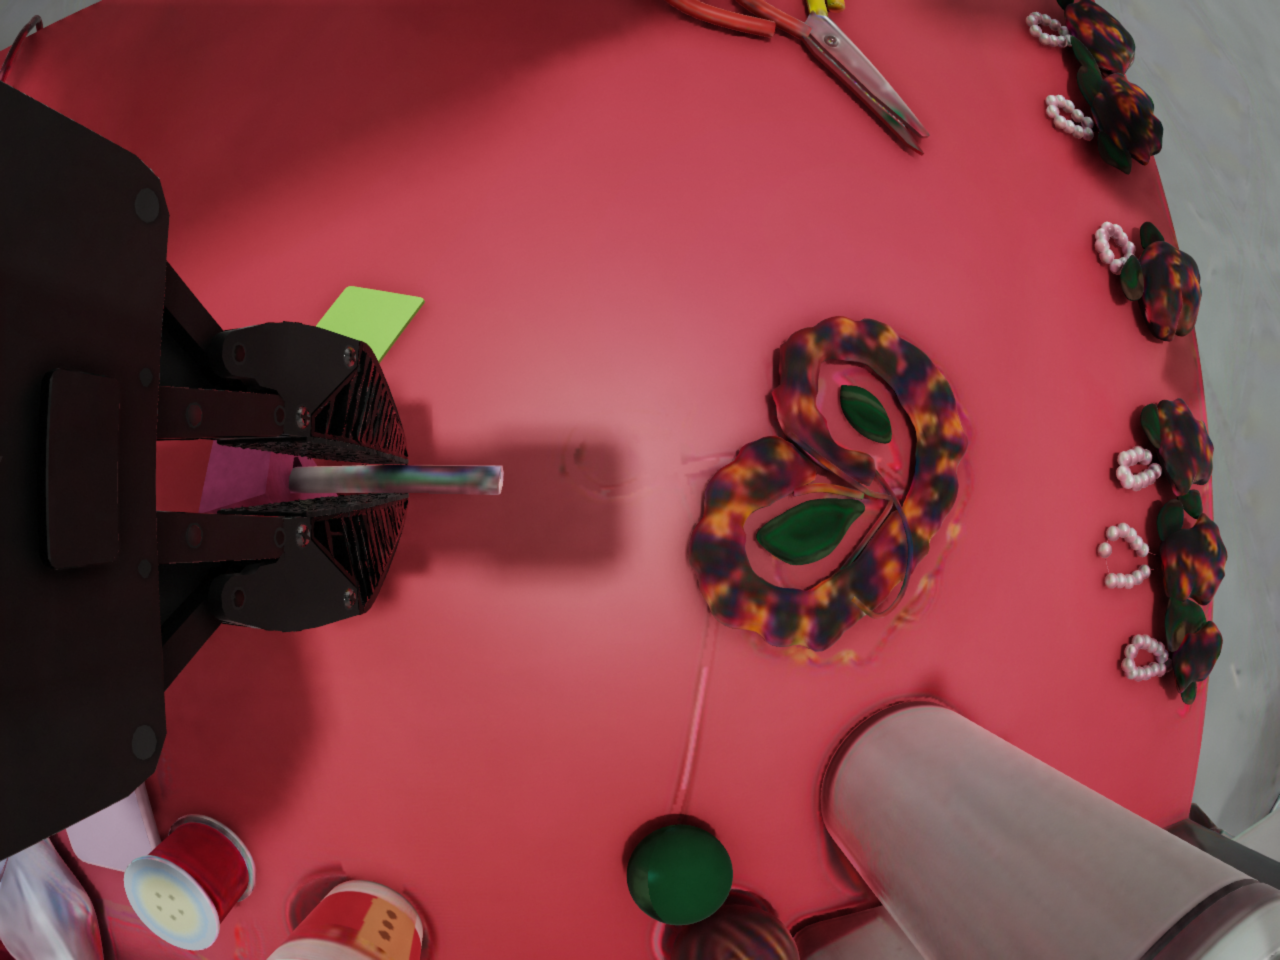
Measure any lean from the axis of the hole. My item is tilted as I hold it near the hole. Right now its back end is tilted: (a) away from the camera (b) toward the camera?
b
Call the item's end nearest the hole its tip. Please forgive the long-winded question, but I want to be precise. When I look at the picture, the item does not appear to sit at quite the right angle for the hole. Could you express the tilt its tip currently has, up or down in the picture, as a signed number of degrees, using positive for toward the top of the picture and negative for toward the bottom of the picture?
+13°
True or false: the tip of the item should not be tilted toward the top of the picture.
True
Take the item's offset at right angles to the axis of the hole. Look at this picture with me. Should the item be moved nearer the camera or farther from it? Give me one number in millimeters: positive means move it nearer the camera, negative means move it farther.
-9.6 mm
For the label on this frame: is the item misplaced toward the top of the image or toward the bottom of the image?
Bottom
